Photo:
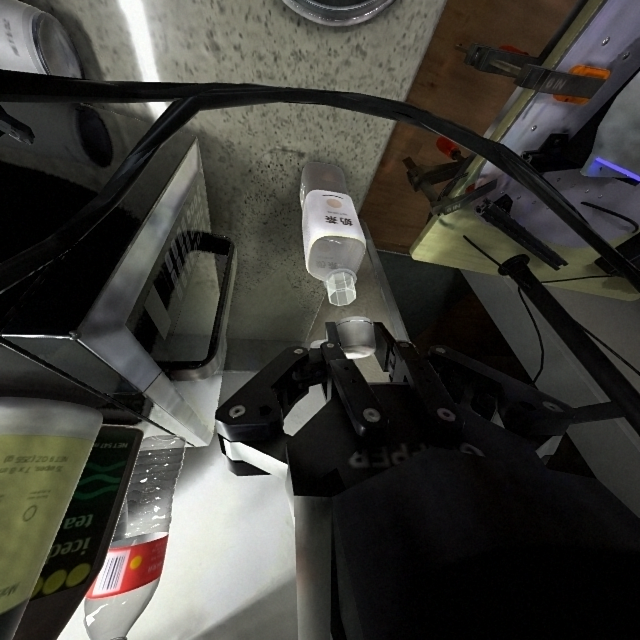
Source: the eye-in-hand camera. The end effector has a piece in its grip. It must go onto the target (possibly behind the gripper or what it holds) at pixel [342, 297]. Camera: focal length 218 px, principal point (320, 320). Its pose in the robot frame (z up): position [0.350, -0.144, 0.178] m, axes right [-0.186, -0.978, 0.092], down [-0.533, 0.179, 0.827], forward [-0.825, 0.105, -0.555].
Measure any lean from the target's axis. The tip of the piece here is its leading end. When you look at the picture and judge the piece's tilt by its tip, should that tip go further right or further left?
The tip should go further left.
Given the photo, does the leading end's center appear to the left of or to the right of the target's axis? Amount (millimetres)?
right, 4.0 mm
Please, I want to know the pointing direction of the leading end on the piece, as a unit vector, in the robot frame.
[0.12, -0.11, -0.99]
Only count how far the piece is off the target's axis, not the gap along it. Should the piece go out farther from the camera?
Yes
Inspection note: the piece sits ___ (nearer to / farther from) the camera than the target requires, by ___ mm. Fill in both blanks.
Nearer to, 8.8 mm
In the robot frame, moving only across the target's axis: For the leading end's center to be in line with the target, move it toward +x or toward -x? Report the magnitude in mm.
-x, 8.9 mm
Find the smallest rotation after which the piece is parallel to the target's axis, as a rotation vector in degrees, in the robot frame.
[6, 7, 0]
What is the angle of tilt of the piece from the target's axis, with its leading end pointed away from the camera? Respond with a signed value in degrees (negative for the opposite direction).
-7
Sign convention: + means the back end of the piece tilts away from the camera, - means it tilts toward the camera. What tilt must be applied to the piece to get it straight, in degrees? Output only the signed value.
-7
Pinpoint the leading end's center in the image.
(353, 325)
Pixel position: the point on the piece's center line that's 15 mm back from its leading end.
(354, 343)
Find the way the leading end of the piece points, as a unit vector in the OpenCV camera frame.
[-0.01, -0.90, 0.44]
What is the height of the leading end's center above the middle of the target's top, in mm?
36.4 mm
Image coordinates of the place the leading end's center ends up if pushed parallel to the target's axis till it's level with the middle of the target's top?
(345, 290)
